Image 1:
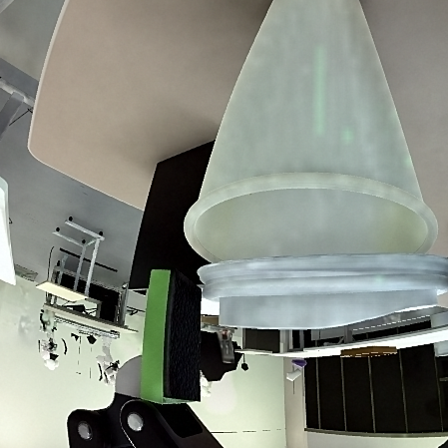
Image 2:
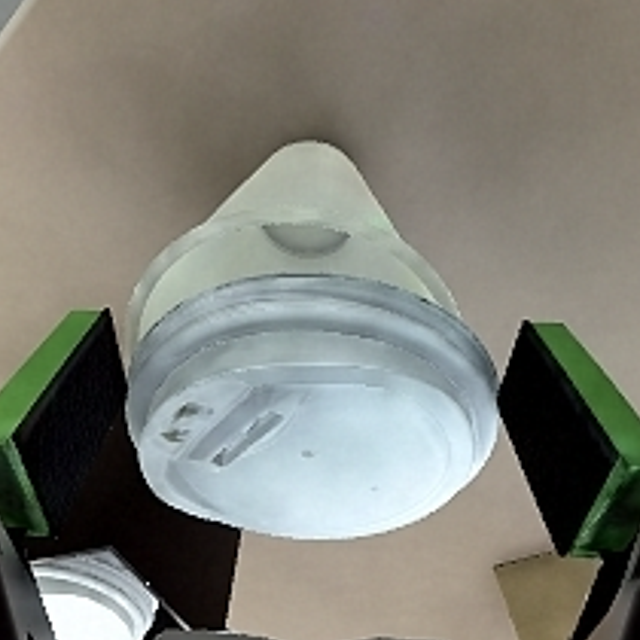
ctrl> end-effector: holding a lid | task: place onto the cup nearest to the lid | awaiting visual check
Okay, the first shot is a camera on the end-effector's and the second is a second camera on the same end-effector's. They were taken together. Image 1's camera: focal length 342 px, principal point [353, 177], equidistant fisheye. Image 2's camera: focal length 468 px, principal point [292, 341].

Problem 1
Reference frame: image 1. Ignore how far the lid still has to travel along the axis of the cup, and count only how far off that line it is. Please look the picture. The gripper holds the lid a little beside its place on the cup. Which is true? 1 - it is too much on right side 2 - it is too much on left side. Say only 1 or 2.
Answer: 1
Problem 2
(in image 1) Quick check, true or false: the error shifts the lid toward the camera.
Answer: False
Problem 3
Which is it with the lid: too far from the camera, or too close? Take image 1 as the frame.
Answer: Too far from the camera, 8 mm.
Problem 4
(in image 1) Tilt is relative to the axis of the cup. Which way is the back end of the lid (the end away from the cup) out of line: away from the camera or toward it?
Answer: Away from the camera
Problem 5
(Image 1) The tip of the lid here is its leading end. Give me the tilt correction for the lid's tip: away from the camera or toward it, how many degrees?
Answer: Away from the camera, 10°
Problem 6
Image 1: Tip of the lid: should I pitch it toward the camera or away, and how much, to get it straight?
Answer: Away, 10°
